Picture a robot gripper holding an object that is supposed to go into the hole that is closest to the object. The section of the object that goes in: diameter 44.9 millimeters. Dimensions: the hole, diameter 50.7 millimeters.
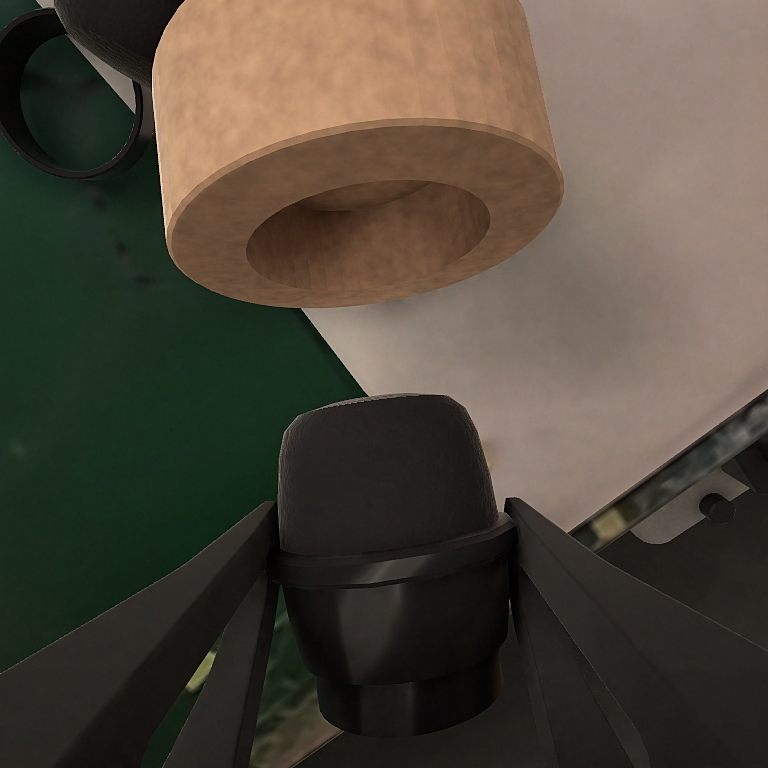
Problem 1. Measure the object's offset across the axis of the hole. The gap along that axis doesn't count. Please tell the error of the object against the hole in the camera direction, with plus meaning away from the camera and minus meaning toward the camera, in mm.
+8.1 mm
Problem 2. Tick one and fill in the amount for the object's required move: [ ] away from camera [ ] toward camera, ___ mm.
Toward camera, 8.1 mm
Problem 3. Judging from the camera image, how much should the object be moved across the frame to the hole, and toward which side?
4.3 mm toward the right
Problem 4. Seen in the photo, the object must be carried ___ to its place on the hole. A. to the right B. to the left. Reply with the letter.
A
